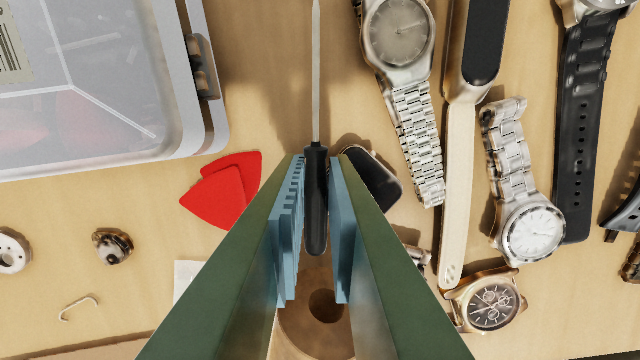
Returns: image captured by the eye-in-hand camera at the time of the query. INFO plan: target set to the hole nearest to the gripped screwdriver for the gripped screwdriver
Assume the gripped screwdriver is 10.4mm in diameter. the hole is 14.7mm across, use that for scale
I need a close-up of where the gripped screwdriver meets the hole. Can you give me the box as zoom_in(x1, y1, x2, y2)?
zoom_in(220, 140, 420, 340)
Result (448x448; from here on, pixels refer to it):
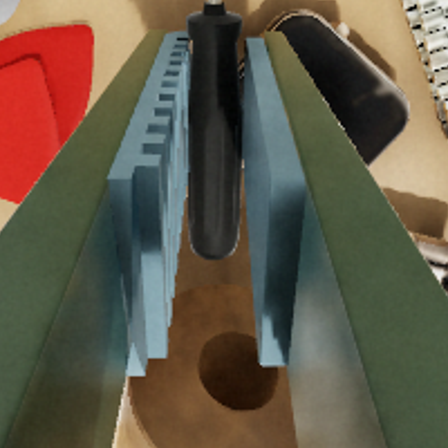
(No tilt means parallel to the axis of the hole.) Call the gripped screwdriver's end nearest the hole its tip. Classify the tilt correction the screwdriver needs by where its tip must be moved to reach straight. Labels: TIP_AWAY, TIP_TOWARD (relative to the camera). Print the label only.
TIP_TOWARD
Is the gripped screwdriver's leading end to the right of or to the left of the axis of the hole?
Left
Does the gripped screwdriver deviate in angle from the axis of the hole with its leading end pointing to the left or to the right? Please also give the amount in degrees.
10° right
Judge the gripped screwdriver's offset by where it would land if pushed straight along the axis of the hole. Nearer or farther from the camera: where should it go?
nearer
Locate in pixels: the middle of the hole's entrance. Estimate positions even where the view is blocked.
(238, 368)
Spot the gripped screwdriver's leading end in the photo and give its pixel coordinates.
(213, 247)
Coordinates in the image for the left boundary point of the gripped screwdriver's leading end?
(191, 244)
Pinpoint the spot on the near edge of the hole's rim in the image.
(230, 408)
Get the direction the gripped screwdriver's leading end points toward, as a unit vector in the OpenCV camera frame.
[-0.01, 0.92, 0.39]
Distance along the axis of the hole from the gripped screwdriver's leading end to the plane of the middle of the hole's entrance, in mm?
11.1 mm
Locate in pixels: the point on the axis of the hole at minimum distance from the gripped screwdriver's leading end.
(250, 323)
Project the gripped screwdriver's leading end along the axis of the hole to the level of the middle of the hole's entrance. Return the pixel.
(204, 288)
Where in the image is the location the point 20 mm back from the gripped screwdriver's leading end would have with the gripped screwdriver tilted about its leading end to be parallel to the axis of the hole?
(232, 164)
